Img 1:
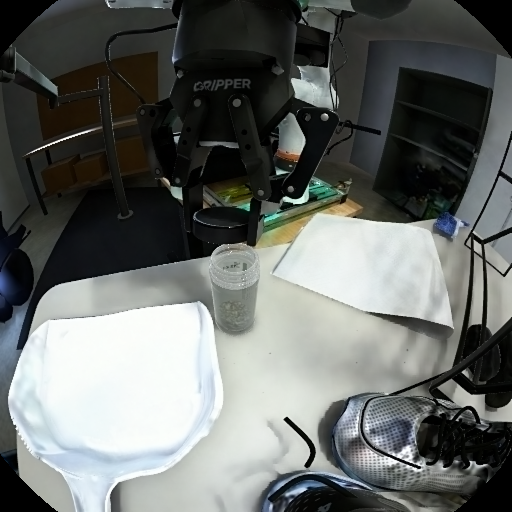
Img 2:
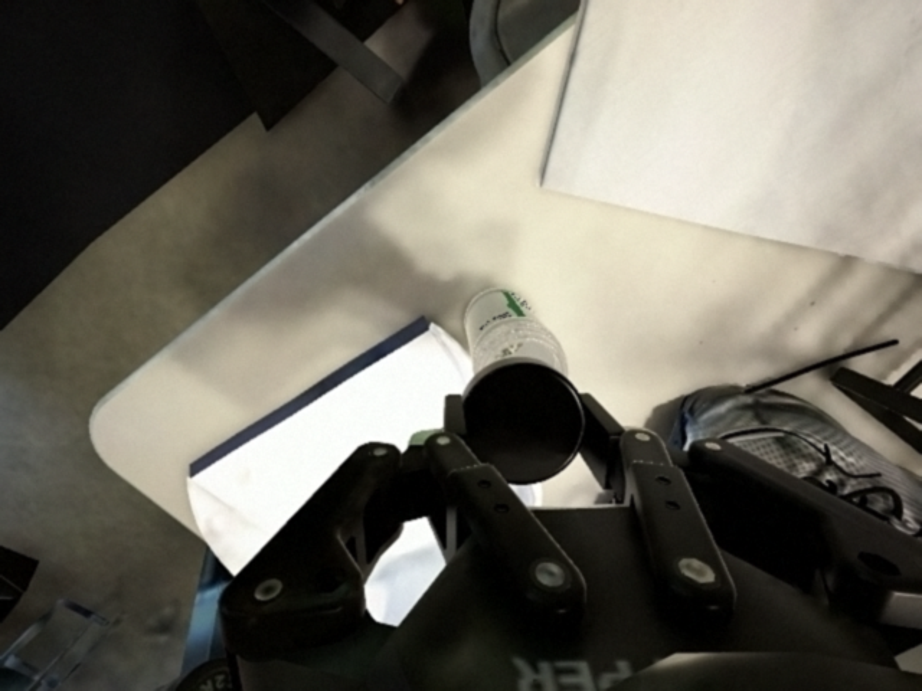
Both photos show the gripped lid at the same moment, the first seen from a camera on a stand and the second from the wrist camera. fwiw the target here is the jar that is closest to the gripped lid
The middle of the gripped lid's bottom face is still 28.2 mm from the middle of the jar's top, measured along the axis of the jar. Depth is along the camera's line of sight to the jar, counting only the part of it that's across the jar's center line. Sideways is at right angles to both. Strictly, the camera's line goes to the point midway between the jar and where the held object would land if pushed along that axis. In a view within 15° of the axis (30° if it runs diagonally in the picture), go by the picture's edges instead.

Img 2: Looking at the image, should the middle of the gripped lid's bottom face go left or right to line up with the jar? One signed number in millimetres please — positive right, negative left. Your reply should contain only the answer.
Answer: 9
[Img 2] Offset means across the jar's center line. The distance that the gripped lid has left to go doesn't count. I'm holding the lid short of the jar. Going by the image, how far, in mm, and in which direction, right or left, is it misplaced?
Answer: 9 mm, left
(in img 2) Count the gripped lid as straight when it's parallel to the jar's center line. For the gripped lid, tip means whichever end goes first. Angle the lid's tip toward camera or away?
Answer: toward
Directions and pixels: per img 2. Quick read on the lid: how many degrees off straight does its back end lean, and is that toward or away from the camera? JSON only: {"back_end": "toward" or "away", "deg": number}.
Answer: {"back_end": "toward", "deg": 11.0}
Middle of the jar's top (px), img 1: (234, 256)
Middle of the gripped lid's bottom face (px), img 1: (223, 230)
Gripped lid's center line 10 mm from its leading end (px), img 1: (224, 218)
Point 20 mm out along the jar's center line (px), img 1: (234, 238)
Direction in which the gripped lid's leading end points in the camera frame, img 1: [-0.09, 0.87, 0.49]
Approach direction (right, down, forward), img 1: [-0.06, 0.76, 0.65]
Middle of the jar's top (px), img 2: (524, 379)
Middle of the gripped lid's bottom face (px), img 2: (517, 415)
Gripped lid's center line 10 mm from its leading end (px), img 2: (521, 423)
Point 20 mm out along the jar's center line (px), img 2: (533, 398)
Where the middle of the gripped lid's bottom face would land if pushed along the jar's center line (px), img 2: (507, 385)
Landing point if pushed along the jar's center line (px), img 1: (224, 256)
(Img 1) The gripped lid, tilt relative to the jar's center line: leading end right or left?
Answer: Left
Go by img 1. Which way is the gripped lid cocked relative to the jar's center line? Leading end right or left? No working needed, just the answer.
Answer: Left
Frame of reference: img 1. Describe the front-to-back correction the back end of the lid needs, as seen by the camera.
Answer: Leaning toward the camera
